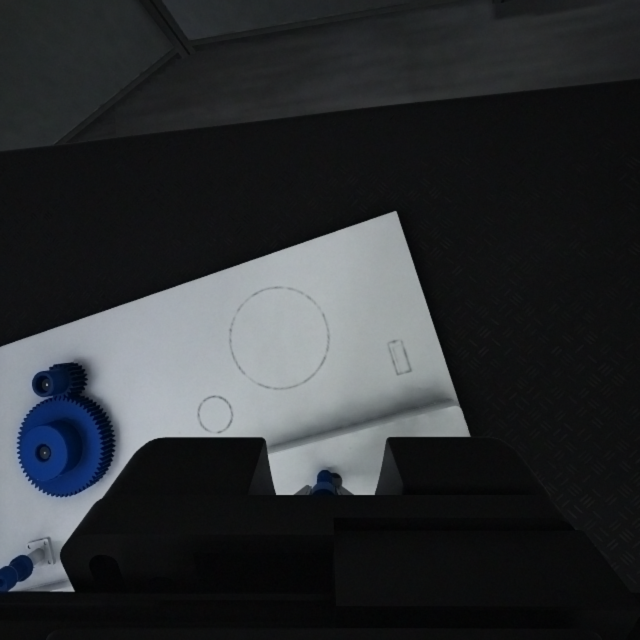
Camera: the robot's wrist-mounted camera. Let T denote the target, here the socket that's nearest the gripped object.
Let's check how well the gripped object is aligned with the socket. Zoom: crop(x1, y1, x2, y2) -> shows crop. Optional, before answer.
crop(270, 430, 370, 530)
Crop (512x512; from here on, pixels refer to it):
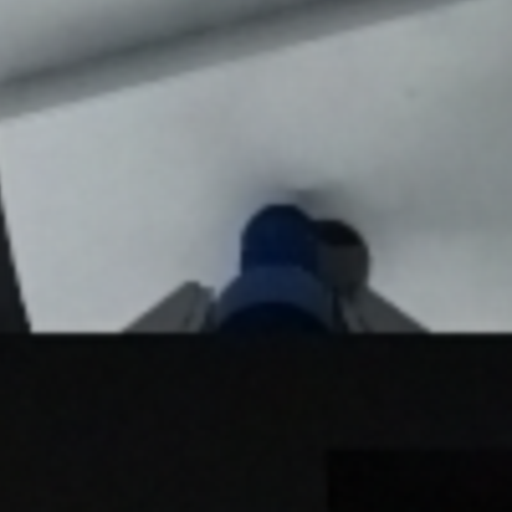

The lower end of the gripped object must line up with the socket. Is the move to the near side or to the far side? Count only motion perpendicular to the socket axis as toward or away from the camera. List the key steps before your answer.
Leading end at (281, 242), socket at (327, 264)
Gap along the axis ≈ 2.1 mm
Pushed straight in, it lands at (283, 233)
Its miss has a component of 15.7 px to the near side
Scale that way ≈ 9.48 px/mm
Offset = 15.7 / 9.48 = 1.7 mm
So: Far side

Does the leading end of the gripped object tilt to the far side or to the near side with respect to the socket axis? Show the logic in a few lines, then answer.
If it were straight, the gripped object would be seen about 25° from end-on
It's seen about 22° from end-on
Its back end leans 25 - 22 = 3° to the near side, so its leading end points to the far side
So: Far side
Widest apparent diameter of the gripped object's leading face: 82 px
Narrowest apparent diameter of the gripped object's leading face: 78 px
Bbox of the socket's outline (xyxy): [285, 220, 370, 307]
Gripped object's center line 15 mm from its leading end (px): (276, 309)
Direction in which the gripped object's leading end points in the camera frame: [0.05, 0.07, 1.00]
